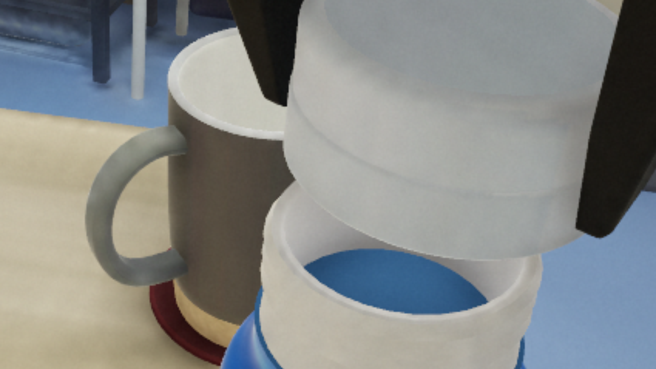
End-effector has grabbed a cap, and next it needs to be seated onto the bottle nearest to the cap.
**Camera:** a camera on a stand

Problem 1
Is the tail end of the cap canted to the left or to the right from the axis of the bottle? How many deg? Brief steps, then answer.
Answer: Lower end at (442, 160)
20 mm back along its center line: (471, 20)
If it were straight, that would be at (468, 20)
The difference has a component of 3.0 px to the right
At about 8.64 px/mm, that's 3.0 / 8.64 = 0.3 mm
Its tail end leans asin(0.3 / 20) = 1° that way, so its lower end points to the left
Answer: right, 1 degree
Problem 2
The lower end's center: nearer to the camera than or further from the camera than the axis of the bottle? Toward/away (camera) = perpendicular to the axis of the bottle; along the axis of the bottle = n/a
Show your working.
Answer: Lower end at (442, 160), bottle at (403, 232)
Gap along the axis ≈ 7.1 mm
Pushed straight on, it lands at (434, 204)
Its miss has a component of 32.6 px further from the camera
Scale that way ≈ 4.59 px/mm
Offset = 32.6 / 4.59 = 7.1 mm
Answer: further
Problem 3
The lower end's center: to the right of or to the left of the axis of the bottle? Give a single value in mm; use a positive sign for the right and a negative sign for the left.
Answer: 3.3
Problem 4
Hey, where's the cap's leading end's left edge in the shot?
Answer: (286, 130)
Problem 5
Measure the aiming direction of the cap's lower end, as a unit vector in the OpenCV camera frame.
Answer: [-0.08, 0.84, 0.54]
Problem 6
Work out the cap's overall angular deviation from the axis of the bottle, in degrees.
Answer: 1 degree
